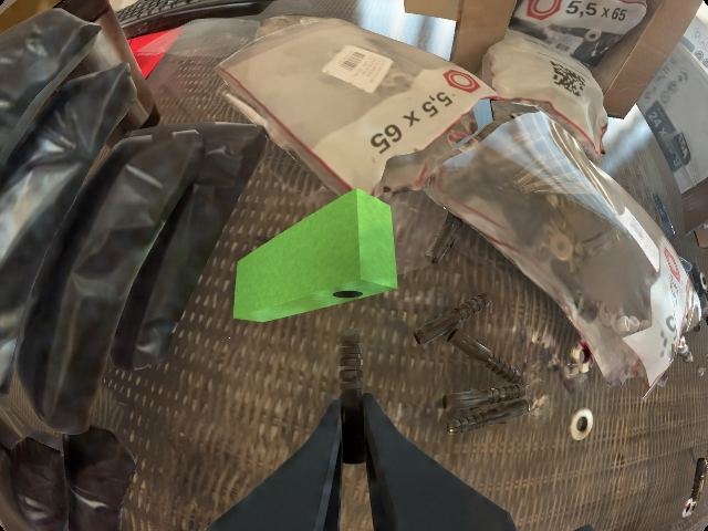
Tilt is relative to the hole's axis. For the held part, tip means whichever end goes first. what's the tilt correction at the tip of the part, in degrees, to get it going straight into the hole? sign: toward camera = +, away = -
+3°
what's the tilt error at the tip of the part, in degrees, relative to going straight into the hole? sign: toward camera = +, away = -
-3°
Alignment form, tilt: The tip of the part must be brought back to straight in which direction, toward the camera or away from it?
The tip must be brought back 3° toward the camera.
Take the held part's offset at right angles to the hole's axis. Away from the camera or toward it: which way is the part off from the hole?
away
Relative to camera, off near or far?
Far
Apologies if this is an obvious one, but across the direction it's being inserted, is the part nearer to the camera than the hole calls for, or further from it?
further
